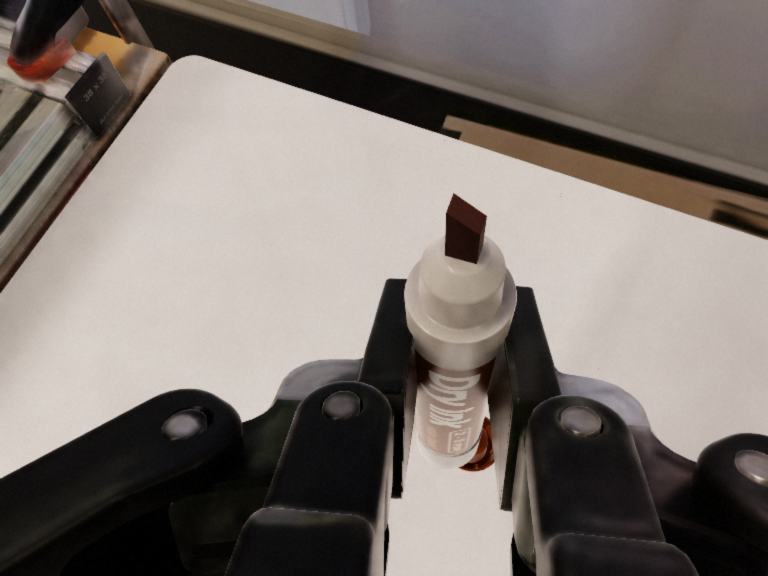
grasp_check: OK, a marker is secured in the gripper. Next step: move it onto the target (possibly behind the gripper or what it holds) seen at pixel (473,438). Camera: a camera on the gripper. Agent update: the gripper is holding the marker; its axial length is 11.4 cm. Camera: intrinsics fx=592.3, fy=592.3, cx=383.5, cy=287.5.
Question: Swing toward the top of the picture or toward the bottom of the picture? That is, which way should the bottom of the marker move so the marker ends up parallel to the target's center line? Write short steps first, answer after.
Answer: Bottom at (447, 437)
50 mm back along its center line: (452, 381)
If it were straight, that would be at (452, 399)
The difference has a component of 17.8 px toward the top of the picture
At about 4.62 px/mm, that's 17.8 / 4.62 = 3.9 mm
Its upper end leans asin(3.9 / 50) = 4° that way, so its bottom points toward the bottom of the picture
=> up
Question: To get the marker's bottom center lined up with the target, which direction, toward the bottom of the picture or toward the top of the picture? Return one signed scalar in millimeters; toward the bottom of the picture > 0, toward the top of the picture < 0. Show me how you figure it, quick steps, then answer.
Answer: Bottom at (447, 437), target at (473, 438)
Gap along the axis ≈ 7.8 mm
Pushed straight on, it lands at (446, 441)
Its miss has a component of 3.0 px toward the bottom of the picture
Scale that way ≈ 3.39 px/mm
Offset = 3.0 / 3.39 = 0.9 mm
=> -0.9
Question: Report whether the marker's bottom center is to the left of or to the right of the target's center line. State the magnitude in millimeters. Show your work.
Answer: Bottom at (447, 437), target at (473, 438)
Gap along the axis ≈ 7.8 mm
Pushed straight on, it lands at (446, 441)
Its miss has a component of 26.3 px to the left
Scale that way ≈ 3.34 px/mm
Offset = 26.3 / 3.34 = 7.9 mm
=> left, 7.9 mm
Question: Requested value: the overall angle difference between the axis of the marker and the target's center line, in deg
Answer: 4°
